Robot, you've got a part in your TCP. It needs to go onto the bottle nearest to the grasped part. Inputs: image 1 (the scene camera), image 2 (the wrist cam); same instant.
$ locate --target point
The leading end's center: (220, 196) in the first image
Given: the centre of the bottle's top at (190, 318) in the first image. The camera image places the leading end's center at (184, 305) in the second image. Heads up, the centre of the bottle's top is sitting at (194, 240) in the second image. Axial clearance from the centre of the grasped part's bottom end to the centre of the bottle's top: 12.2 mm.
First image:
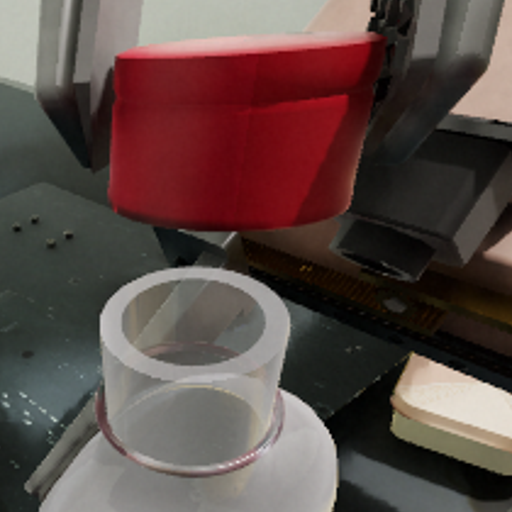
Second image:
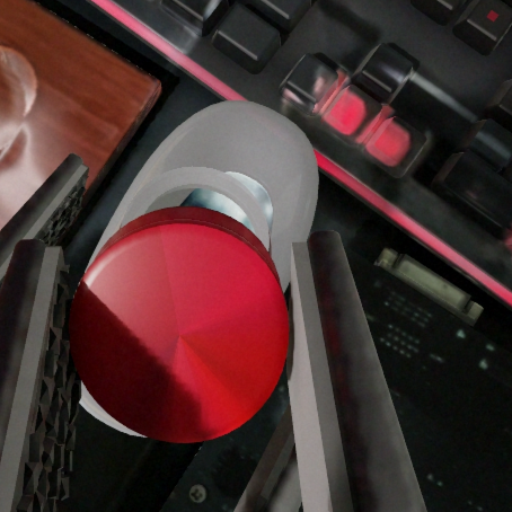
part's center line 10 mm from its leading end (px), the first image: (231, 115)
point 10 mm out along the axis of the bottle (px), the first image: (194, 257)
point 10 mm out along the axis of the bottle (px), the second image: (194, 233)
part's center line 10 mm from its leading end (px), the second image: (181, 321)
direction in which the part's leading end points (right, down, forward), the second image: [0.01, -0.08, 1.00]
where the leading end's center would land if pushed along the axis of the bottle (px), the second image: (184, 307)
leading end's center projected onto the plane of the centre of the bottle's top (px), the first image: (213, 272)
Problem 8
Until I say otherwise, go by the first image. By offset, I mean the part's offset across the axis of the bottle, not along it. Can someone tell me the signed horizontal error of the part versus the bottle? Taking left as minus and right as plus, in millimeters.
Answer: +2.6 mm
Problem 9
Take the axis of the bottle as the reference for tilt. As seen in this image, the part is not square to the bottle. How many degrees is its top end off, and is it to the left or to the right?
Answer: 2.6 degrees, to the right
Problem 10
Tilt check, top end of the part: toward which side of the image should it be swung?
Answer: Left
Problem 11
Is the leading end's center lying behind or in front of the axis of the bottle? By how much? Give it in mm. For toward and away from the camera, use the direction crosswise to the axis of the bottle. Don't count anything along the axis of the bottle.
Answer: behind, 11.0 mm
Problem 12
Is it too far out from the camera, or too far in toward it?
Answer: Too far out from the camera, 11.0 mm.
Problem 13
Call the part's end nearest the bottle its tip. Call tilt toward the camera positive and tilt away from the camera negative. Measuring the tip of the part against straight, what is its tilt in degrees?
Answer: +13.5°
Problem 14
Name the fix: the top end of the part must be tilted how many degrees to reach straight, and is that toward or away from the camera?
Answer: 13.5 degrees toward the camera
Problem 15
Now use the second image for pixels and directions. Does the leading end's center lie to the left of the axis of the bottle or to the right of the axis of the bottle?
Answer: left
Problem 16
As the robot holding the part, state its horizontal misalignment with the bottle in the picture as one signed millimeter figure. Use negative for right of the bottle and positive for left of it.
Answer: +1.6 mm
